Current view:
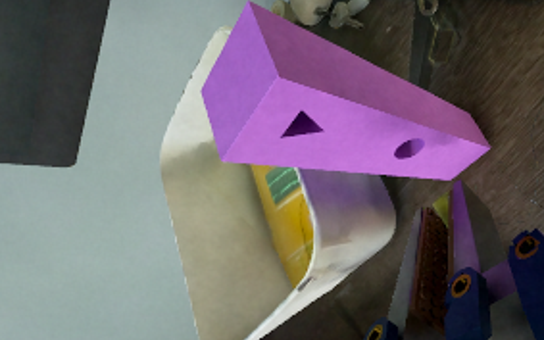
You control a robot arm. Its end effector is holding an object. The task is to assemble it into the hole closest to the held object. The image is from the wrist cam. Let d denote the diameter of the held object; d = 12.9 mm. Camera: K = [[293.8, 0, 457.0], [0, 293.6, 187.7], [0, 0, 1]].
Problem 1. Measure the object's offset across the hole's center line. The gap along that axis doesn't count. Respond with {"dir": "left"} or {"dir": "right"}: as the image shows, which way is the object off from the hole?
{"dir": "right"}
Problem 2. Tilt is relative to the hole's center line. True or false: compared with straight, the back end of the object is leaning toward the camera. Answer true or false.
false
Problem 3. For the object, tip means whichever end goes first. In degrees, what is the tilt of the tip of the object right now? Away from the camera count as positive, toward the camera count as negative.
-10°
